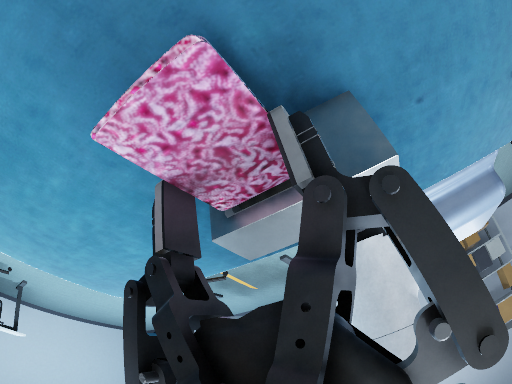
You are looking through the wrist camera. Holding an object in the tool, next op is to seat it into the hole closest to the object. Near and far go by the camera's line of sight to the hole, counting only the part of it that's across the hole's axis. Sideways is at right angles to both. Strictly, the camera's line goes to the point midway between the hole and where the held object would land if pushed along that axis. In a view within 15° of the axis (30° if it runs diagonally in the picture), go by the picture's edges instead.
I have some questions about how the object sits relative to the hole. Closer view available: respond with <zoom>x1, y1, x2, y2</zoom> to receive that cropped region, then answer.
<zoom>90, 0, 370, 280</zoom>
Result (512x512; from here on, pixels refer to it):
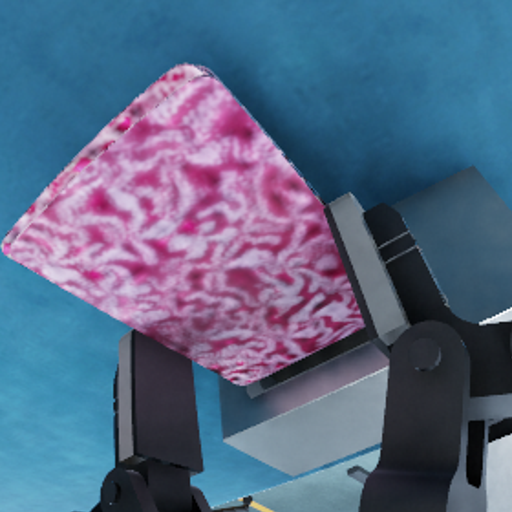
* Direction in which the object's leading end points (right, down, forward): [0.51, 0.37, 0.78]
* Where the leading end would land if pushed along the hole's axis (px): x=327, y=354
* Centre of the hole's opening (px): x=339, y=342
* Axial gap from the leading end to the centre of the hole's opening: 7.9 mm
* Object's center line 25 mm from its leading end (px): x=270, y=307
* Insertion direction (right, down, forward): [0.49, 0.46, 0.74]
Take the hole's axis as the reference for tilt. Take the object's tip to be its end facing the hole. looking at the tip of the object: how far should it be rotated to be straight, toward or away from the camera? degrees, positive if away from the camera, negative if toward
-4°
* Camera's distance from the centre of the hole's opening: 14.8 cm
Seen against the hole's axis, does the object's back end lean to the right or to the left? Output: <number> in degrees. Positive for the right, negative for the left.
-4
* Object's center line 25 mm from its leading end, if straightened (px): x=272, y=298
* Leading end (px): x=316, y=342
